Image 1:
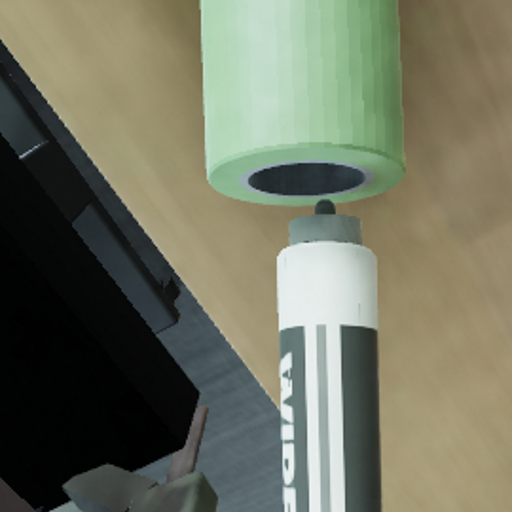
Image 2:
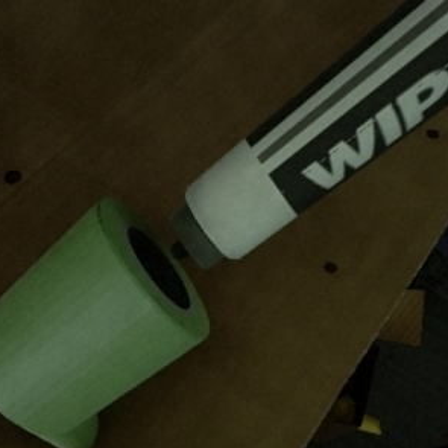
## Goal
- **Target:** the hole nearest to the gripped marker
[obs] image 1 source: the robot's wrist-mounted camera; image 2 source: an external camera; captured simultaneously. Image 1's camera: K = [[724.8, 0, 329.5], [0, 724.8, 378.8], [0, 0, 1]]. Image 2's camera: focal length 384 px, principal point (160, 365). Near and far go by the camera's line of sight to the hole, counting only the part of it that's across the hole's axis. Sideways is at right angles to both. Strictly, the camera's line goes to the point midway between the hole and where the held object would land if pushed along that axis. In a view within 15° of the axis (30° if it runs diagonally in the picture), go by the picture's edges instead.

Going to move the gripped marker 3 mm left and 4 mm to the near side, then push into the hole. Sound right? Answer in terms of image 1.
Yes. It's already straight, so go ahead.
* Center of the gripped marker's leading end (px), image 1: (324, 199)
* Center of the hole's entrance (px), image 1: (306, 180)
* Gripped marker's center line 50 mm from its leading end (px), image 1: (331, 478)
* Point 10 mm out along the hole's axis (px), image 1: (308, 237)
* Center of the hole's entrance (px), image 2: (160, 267)
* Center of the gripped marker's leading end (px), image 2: (172, 256)
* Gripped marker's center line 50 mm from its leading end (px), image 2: (413, 64)
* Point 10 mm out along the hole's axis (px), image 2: (199, 236)
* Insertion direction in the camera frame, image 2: [-0.76, 0.52, 0.39]
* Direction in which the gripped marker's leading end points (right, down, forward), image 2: [-0.76, 0.50, 0.40]
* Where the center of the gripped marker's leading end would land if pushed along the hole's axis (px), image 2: (164, 263)
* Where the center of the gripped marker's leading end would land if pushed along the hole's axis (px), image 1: (324, 186)
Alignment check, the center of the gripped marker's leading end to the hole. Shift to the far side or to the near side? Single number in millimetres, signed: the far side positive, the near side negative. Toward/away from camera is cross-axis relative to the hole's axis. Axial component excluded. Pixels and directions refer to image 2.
-5
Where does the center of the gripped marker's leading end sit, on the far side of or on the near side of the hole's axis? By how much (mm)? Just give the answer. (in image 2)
Far side, 5 mm
